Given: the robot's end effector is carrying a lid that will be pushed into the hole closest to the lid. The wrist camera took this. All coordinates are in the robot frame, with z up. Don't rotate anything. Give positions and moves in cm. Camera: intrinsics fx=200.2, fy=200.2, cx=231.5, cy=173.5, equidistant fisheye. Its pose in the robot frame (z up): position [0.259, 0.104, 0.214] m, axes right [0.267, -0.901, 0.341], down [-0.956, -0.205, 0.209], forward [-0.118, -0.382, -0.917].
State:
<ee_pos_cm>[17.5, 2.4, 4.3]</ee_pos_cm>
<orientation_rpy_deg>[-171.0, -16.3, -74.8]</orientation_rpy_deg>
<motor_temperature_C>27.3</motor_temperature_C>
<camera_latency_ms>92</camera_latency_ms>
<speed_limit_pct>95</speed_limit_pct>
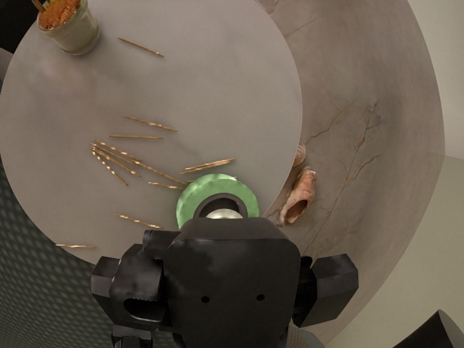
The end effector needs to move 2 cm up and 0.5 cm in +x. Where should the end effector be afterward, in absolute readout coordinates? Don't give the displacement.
[18.0, 2.4, 6.3]
